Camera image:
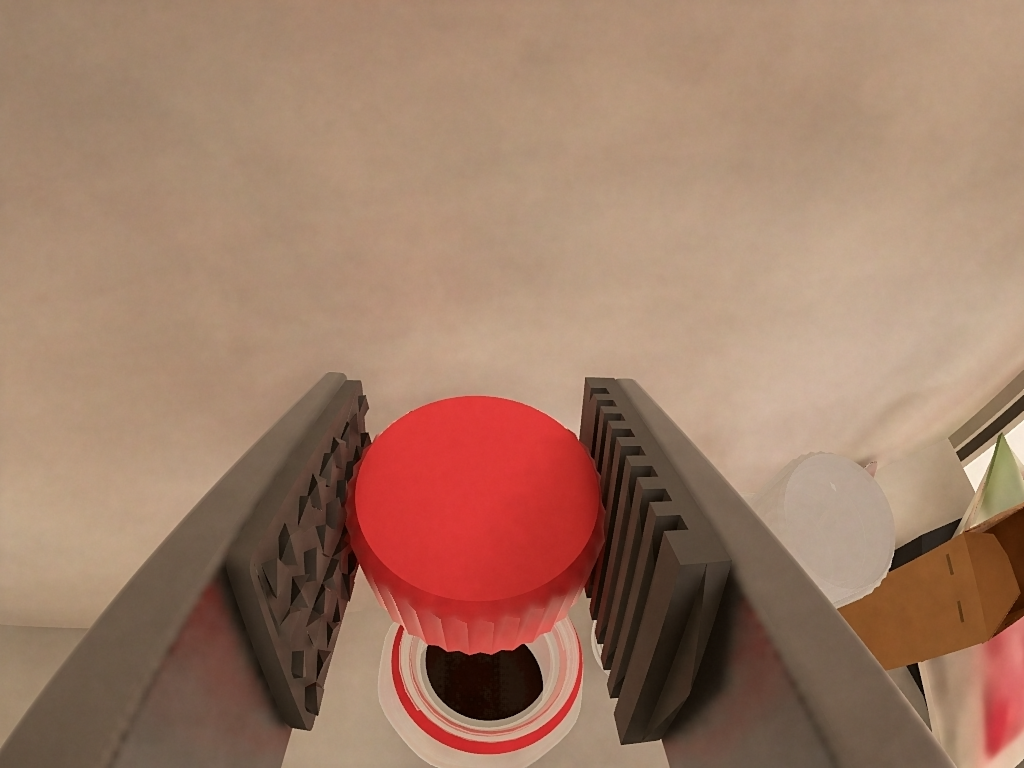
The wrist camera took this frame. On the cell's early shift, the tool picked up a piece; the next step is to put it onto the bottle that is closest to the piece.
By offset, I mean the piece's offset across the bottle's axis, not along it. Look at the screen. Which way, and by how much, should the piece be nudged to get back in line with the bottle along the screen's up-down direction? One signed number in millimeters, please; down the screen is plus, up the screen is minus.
+13.8 mm

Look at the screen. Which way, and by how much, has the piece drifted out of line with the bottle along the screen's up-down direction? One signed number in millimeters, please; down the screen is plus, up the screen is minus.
-13.8 mm

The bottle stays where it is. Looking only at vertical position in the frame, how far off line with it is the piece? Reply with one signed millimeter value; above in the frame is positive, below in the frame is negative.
+13.8 mm

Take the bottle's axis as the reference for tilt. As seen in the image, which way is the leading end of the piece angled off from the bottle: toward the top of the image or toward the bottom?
bottom

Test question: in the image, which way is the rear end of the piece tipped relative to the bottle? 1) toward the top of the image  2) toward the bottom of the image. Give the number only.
1

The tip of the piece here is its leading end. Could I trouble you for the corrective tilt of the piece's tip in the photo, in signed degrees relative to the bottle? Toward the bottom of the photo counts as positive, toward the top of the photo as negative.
-9.2°

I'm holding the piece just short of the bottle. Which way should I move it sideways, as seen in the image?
Right.

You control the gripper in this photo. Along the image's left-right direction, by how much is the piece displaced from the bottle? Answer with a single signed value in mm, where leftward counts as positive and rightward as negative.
+2.3 mm

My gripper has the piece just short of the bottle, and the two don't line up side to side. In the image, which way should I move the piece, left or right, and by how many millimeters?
Right, 2.3 mm
